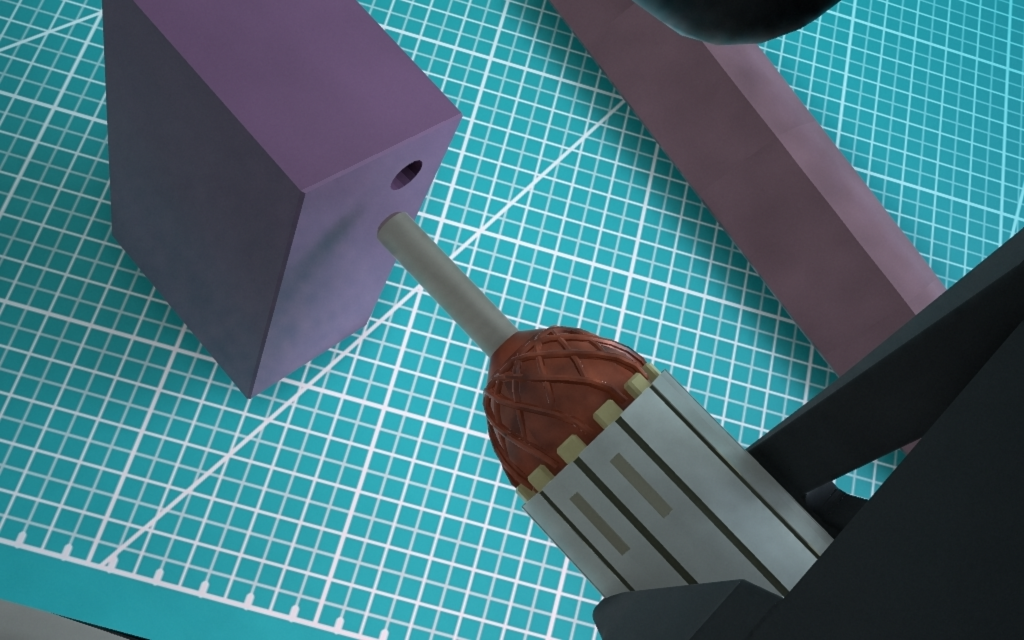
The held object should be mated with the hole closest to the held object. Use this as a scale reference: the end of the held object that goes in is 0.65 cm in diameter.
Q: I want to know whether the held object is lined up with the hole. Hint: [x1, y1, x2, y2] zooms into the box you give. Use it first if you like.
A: [210, 80, 500, 370]
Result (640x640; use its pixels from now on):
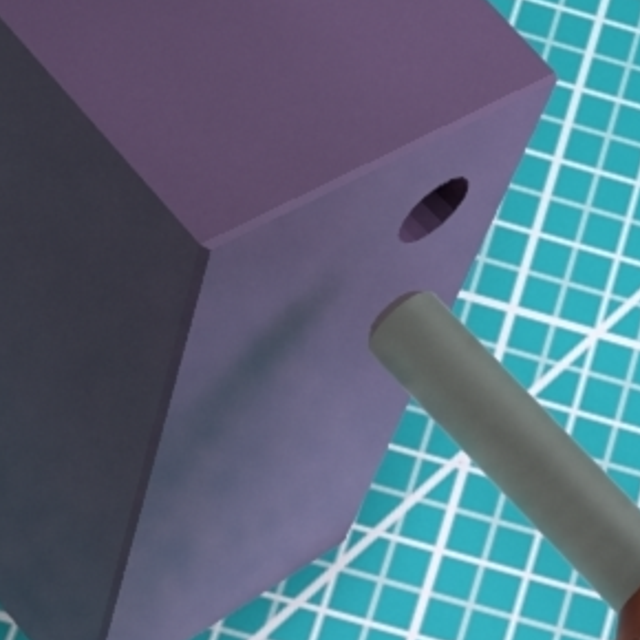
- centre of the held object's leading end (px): [393, 314]
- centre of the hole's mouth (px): [433, 210]
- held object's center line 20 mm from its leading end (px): [572, 502]
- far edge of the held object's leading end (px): [404, 324]
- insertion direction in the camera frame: [-0.66, -0.73, 0.14]
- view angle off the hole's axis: 70°
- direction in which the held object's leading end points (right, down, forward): [-0.68, -0.71, 0.15]
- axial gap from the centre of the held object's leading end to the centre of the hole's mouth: 6 mm
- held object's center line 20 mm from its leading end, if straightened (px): [567, 508]
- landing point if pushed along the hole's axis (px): [345, 260]
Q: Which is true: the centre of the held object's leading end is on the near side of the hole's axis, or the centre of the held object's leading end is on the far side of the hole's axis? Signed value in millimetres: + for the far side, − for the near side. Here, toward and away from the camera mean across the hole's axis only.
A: -5
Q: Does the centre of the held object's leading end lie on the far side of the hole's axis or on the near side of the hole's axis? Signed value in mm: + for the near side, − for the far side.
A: 5
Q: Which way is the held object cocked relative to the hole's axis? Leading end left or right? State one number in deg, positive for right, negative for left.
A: -2
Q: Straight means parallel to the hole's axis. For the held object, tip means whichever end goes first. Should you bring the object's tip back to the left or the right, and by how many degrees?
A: The right, 2°
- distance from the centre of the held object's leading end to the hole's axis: 9 mm
